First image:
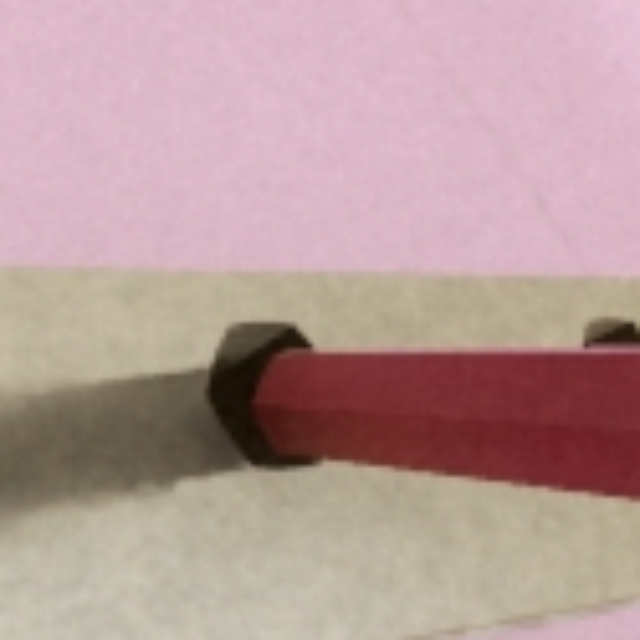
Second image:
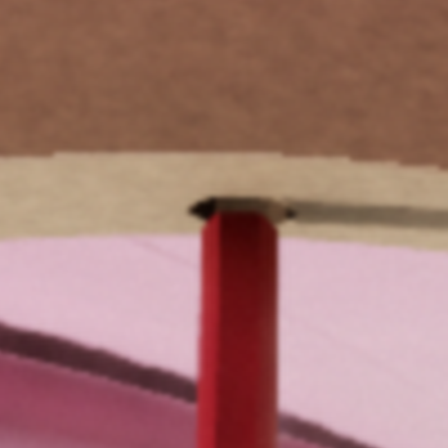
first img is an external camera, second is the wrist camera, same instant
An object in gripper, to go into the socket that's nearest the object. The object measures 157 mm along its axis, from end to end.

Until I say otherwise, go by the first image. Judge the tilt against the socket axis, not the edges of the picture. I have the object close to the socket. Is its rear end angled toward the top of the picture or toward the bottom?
Bottom

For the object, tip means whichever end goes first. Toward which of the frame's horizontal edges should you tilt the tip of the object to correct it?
Toward the bottom edge

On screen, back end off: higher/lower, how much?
Lower, 16°

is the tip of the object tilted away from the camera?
yes

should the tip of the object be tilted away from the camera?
no

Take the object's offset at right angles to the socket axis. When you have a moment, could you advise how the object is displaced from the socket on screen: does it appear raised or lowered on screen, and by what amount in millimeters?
Lowered, 1.5 mm
